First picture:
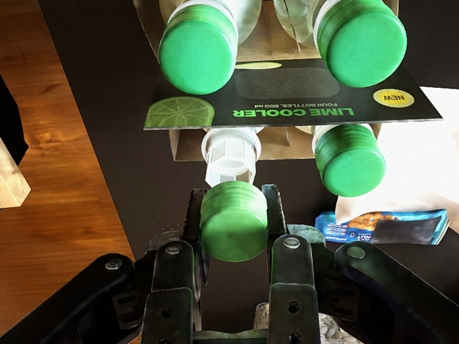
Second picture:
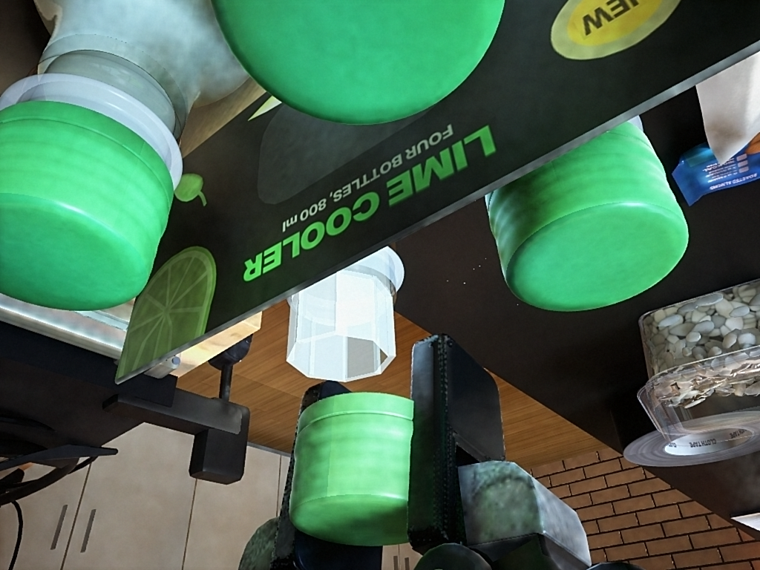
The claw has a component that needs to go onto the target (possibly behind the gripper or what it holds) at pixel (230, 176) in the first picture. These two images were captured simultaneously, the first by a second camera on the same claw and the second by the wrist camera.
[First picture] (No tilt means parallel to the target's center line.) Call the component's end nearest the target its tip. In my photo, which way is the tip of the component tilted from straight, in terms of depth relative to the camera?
Away from the camera

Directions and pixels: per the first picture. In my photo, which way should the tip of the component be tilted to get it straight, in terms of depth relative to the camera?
Toward the camera

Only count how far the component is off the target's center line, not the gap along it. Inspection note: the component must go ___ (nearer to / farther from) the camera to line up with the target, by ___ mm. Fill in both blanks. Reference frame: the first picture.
Nearer to, 6.2 mm

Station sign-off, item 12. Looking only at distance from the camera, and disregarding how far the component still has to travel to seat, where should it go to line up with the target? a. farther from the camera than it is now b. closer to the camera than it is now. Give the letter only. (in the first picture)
b

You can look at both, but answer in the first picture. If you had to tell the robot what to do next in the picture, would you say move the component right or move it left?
I'd say move it left.

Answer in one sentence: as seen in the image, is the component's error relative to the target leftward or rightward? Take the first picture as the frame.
Its error is rightward.

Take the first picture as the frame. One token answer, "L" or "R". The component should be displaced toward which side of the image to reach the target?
L
